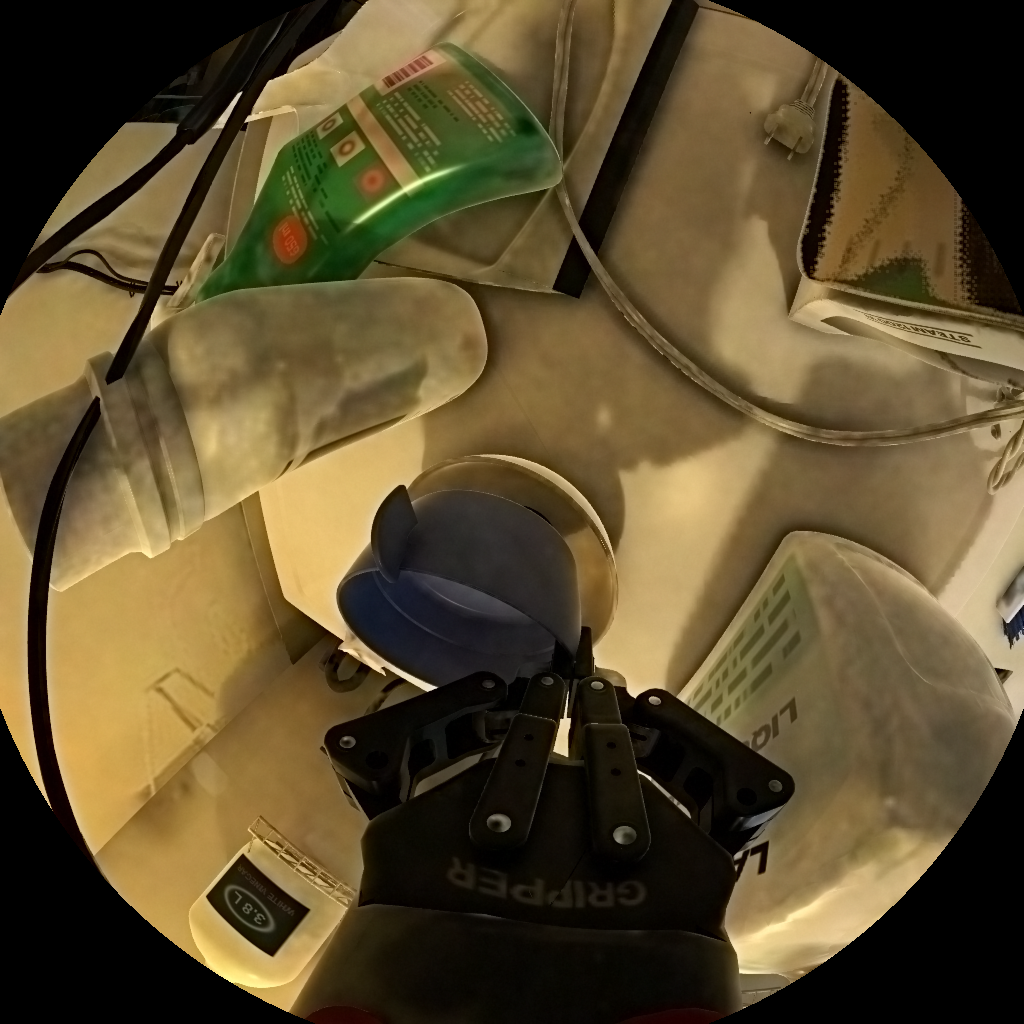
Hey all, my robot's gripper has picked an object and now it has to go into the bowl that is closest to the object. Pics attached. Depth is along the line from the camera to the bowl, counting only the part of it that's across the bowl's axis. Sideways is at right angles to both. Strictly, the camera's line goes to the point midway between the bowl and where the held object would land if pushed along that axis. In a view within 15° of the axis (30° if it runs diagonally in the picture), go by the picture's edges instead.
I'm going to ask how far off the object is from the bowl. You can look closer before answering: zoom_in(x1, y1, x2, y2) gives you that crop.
zoom_in(270, 170, 820, 720)
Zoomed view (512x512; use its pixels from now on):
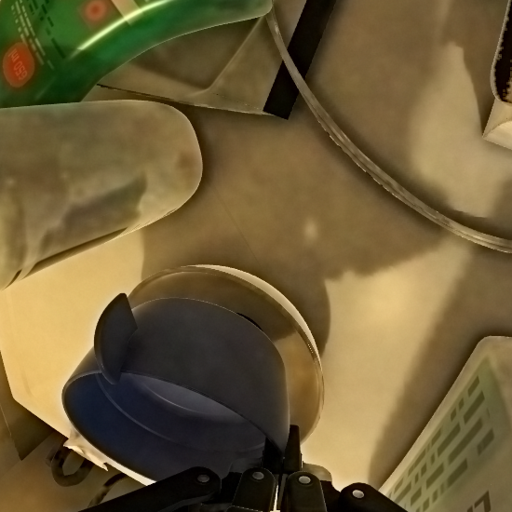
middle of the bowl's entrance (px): (209, 379)
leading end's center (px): (198, 365)
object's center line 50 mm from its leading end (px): (168, 444)
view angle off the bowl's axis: 45°
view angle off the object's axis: 52°
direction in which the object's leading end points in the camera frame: [0.23, -0.64, 0.73]
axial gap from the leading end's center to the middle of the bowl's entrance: 15.0 mm
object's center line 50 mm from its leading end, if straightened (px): (148, 425)
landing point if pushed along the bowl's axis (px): (209, 350)

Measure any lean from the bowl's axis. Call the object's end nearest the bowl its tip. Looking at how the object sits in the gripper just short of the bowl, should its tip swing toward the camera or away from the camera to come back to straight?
Its tip should swing 6° away from the camera.

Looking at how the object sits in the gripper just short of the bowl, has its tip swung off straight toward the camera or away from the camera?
Its tip has swung 6° toward the camera.

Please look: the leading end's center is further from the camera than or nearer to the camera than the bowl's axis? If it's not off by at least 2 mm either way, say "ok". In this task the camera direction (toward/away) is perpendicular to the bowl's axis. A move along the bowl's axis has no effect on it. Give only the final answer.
nearer

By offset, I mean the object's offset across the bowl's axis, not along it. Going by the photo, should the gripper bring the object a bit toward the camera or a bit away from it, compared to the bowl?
A bit away from the camera, 18.4 mm.

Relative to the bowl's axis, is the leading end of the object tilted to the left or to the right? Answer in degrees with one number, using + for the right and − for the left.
-14
